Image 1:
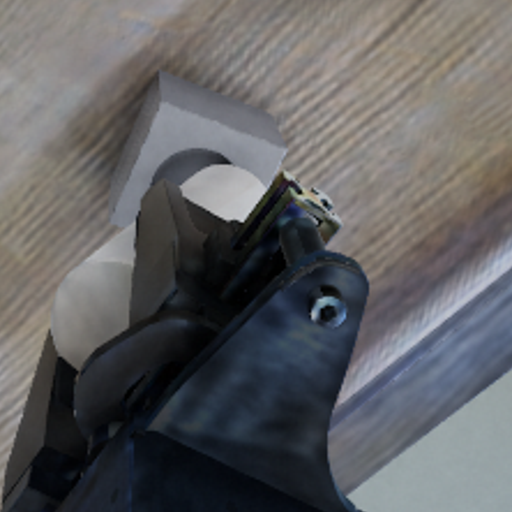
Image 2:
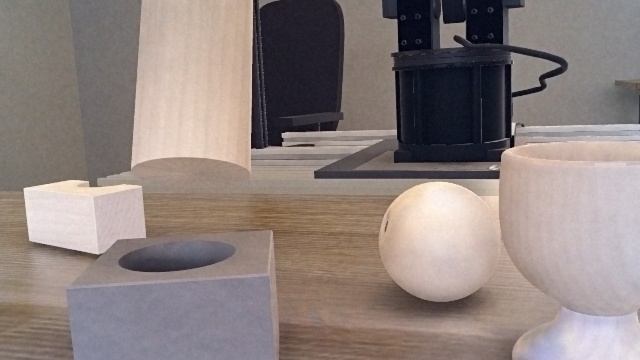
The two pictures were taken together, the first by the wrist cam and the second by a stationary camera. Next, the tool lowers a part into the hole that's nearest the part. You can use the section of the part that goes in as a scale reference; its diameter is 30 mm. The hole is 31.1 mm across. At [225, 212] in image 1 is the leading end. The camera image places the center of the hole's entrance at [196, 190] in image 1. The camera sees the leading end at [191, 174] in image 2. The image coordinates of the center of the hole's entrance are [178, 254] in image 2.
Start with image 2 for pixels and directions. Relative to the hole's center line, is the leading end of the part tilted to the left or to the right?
Left

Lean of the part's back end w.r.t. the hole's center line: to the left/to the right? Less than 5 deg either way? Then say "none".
Right

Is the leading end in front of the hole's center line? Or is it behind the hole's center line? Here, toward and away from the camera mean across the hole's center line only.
In front

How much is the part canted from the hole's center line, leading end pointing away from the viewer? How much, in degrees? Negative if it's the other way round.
-23

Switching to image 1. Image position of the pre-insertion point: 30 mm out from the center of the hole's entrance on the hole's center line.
[203, 235]

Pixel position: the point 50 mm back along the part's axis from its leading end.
[178, 265]

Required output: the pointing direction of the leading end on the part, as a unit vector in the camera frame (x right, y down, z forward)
[0.30, -0.11, 0.95]

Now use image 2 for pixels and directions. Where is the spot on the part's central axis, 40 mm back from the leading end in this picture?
[196, 32]

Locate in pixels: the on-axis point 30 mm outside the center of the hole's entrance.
[168, 144]

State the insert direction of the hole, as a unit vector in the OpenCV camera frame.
[0.05, 0.99, 0.15]

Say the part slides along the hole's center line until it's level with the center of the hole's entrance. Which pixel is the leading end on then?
[198, 258]

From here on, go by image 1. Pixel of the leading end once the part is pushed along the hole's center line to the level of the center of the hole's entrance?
[218, 180]

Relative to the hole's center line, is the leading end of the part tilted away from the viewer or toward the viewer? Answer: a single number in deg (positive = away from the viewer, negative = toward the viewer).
16

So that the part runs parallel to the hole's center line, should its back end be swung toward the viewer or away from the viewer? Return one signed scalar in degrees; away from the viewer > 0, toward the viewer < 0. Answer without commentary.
16
